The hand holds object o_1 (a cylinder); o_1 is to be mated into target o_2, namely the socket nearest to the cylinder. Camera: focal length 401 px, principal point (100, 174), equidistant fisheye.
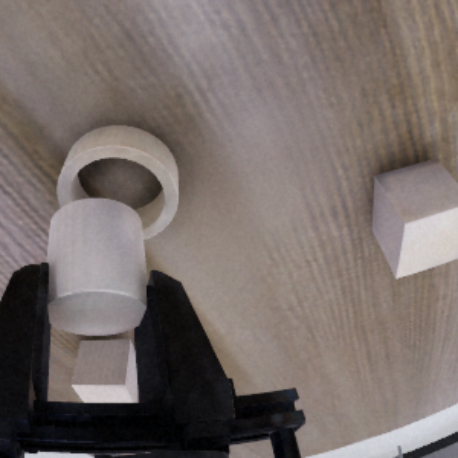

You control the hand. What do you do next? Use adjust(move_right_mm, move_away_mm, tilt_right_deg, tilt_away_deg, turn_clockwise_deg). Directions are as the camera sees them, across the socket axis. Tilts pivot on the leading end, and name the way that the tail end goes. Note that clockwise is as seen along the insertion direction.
adjust(4.6, -2.7, -10, -9, 0)
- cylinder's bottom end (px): (96, 228)
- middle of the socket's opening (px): (116, 199)
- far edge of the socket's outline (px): (108, 234)
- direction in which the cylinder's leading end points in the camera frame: [-0.01, -0.70, 0.72]
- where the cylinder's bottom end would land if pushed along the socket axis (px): (102, 203)
